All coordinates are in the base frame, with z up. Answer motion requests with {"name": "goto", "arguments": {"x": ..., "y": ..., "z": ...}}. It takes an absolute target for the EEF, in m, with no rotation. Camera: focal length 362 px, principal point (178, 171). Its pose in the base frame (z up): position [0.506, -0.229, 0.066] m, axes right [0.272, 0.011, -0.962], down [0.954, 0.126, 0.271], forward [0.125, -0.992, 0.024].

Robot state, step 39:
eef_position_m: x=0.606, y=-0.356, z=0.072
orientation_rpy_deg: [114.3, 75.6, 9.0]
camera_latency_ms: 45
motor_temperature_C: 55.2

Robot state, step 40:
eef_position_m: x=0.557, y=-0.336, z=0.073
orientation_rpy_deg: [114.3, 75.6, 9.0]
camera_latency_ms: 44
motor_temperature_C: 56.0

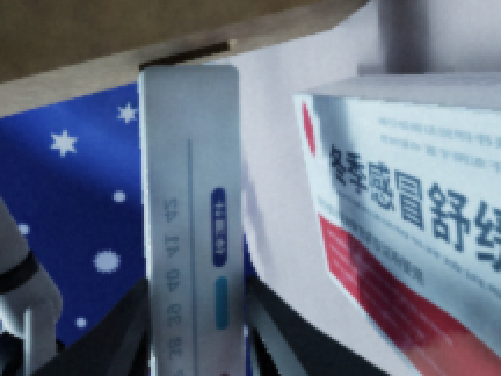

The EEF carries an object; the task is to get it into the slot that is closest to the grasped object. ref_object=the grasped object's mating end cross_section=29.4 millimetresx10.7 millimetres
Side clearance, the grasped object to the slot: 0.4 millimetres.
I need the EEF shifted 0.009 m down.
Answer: {"name": "goto", "arguments": {"x": 0.557, "y": -0.336, "z": 0.064}}

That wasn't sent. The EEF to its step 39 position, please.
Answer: {"name": "goto", "arguments": {"x": 0.606, "y": -0.356, "z": 0.072}}
